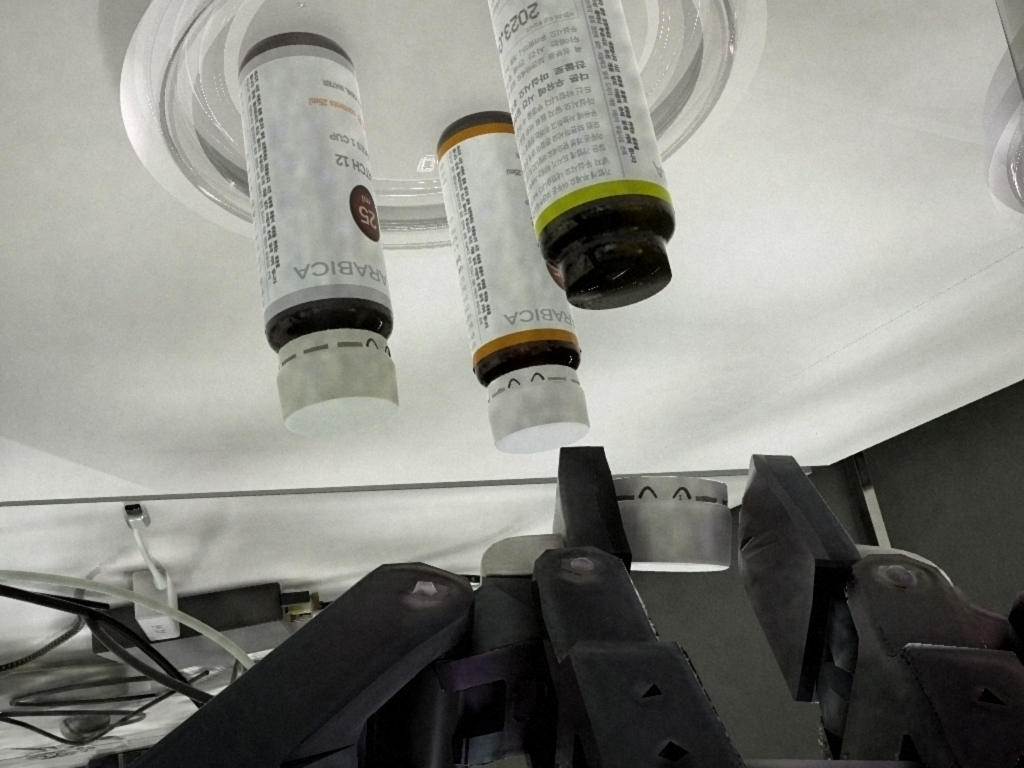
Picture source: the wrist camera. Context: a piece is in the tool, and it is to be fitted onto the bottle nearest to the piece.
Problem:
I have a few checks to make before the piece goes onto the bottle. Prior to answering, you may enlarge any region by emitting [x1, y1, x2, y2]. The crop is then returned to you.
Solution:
[450, 150, 890, 590]
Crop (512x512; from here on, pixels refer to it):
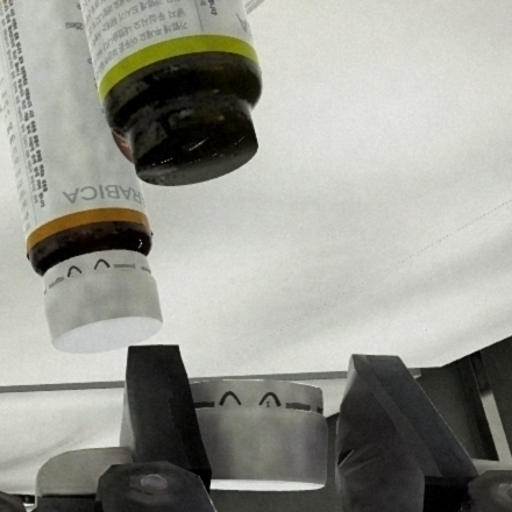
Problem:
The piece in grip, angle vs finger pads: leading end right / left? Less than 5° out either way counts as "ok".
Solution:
ok
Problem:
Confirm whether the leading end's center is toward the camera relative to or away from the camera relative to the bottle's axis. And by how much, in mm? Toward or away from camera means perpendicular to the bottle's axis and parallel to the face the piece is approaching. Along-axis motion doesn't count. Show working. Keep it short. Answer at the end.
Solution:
Leading end at [248, 389], bottle at [197, 159]
Gap along the axis ≈ 33.6 mm
Pushed straight on, it lands at [198, 175]
Its miss has a component of 15.7 px away from the camera
Scale that way ≈ 2.6 px/mm
Offset = 15.7 / 2.6 = 6.0 mm
Answer: Away, 6.0 mm
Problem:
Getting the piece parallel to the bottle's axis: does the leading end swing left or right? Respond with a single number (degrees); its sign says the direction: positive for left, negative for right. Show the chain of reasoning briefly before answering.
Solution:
Leading end at [248, 389]
10 mm back along its center line: [248, 460]
If it were straight, that would be at [264, 458]
The difference has a component of 16.0 px left
At about 7.22 px/mm, that's 16.0 / 7.22 = 2.2 mm
Its back end leans asin(2.2 / 10) = 13° that way, so its leading end points right
Answer: 13
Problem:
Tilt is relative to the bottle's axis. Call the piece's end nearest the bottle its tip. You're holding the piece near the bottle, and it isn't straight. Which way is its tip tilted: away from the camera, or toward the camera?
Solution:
toward
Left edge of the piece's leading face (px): [175, 388]
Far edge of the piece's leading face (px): [251, 398]
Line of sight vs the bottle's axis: 67°
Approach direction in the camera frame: [-0.18, -0.93, 0.33]
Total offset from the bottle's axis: 6.0 mm
